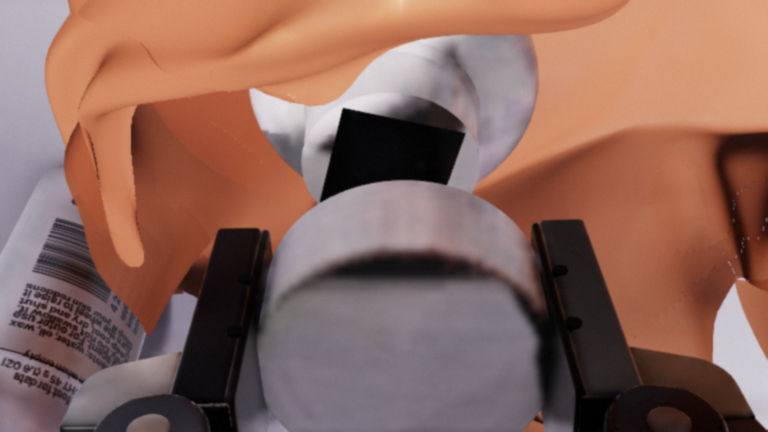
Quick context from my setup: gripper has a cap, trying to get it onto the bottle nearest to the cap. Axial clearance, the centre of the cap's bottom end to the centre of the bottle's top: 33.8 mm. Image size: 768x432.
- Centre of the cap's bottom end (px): (404, 297)
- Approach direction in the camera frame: [0.03, -0.66, 0.75]
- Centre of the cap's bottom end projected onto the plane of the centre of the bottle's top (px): (406, 153)

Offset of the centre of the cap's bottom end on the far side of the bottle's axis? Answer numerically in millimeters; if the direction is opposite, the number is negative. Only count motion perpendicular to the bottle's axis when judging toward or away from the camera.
-3.1

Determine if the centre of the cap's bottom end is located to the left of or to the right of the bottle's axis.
Right

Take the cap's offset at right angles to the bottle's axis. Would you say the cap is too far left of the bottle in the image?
No
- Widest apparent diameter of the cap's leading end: 275 px
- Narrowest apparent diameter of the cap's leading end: 214 px
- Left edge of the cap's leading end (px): (267, 294)
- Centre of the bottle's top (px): (390, 167)
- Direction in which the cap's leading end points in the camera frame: [0.02, -0.56, 0.83]

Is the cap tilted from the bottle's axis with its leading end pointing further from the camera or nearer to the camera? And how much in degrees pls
Further, 7°
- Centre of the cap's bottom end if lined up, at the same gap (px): (385, 311)
